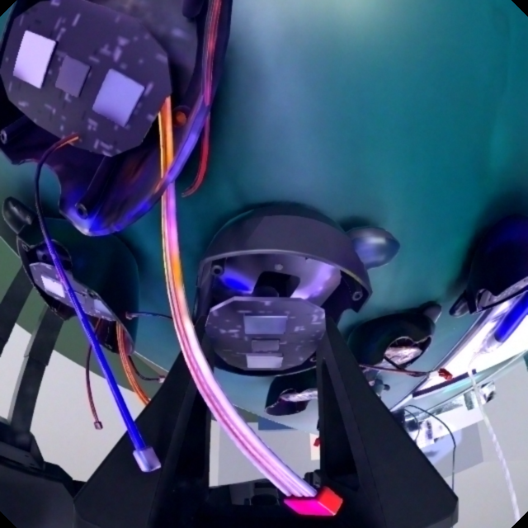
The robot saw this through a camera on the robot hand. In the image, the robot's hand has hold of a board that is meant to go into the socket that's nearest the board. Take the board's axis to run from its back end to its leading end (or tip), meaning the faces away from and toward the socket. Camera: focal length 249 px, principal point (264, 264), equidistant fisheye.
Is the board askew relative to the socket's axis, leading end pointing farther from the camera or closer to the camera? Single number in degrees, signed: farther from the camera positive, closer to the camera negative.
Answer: -1

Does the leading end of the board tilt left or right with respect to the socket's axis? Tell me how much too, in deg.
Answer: 0°

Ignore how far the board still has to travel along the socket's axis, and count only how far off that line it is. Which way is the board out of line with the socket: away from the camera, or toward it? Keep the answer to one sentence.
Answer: It is out of line toward the camera.
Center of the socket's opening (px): (276, 286)
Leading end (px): (264, 292)
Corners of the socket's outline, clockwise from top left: (262, 269), (303, 277), (288, 300), (250, 294)
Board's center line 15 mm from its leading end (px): (265, 323)
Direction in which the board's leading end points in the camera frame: [-0.01, -0.75, 0.66]
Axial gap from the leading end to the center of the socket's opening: 13 mm
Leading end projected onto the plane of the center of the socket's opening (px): (264, 269)
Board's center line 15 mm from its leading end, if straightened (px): (264, 323)
